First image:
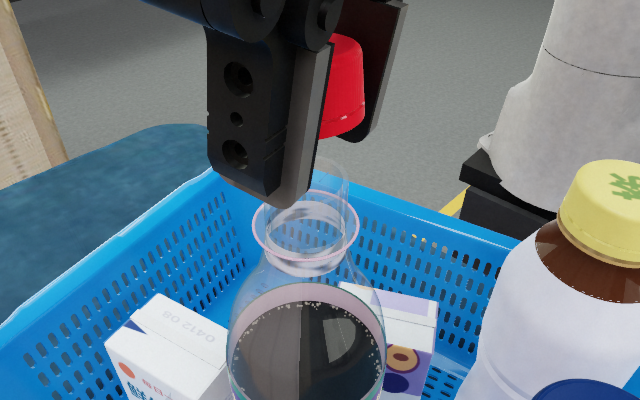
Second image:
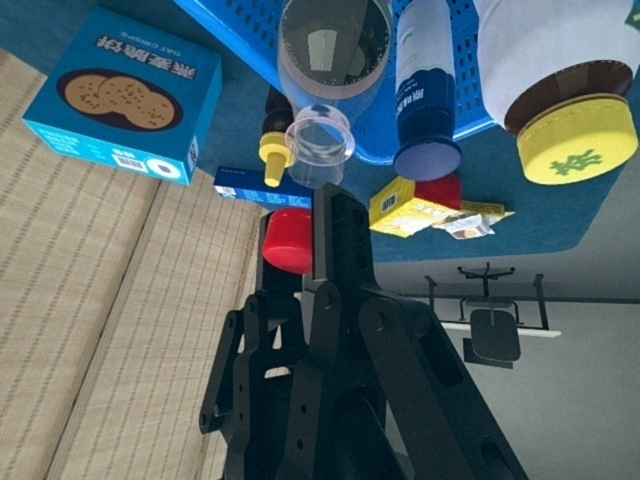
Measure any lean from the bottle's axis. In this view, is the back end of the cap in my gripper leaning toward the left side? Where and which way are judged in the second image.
Yes
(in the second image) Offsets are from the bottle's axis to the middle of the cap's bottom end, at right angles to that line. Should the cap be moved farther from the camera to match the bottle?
No
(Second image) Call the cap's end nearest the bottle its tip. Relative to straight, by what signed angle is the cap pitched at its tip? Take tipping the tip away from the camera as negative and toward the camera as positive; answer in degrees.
-8°
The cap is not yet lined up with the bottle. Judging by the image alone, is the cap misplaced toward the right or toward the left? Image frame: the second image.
Toward the left
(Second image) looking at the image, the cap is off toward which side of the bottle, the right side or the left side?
the left side
